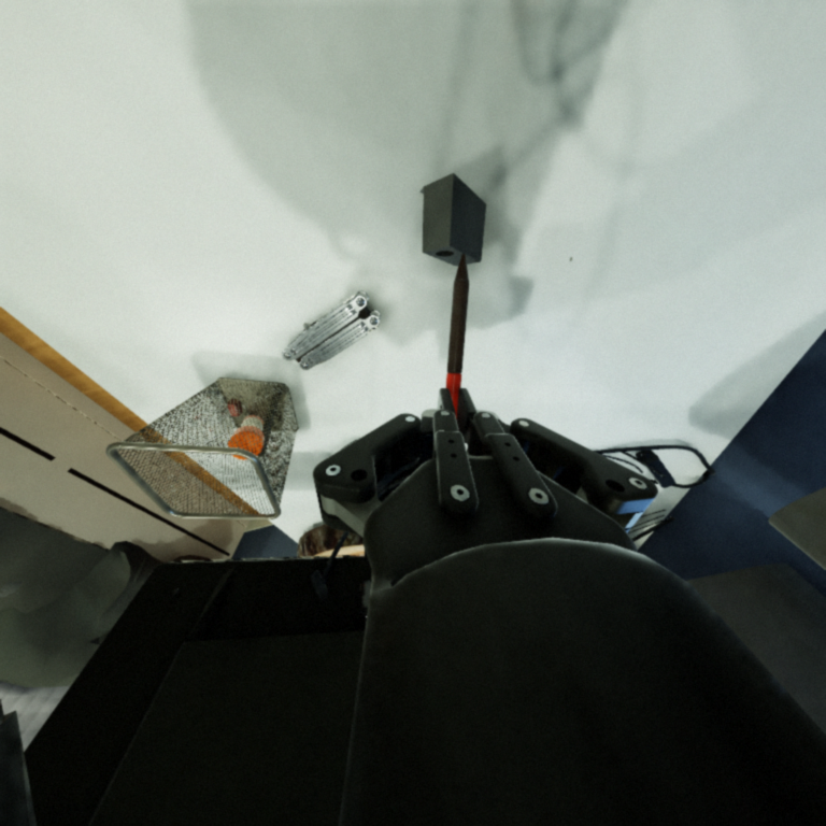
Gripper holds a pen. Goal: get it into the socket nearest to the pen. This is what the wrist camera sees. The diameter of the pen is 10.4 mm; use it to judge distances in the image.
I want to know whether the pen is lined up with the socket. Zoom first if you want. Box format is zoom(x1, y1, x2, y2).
zoom(420, 210, 530, 320)
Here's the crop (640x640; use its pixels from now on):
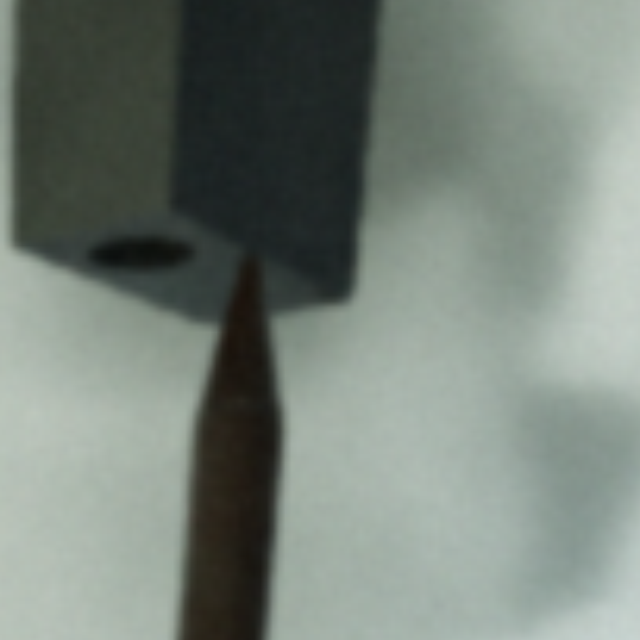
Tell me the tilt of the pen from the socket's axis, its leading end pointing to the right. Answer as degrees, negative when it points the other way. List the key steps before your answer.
Leading end at (251,259)
30 mm back along its center line: (228,548)
If it were straight, that would be at (230,556)
The difference has a component of 3.9 px to the left
At about 8.87 px/mm, that's 3.9 / 8.87 = 0.4 mm
Its tail end leans asin(0.4 / 30) = 1° that way, so its leading end points to the right
Answer: 1
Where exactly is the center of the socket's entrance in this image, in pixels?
(141,254)
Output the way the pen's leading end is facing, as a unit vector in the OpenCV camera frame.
[0.05, -0.98, -0.18]
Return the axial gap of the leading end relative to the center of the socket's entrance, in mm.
0.8 mm
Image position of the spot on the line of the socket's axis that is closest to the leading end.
(141,263)
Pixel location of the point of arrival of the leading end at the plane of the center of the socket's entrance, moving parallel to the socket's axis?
(252,251)
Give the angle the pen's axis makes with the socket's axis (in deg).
9°
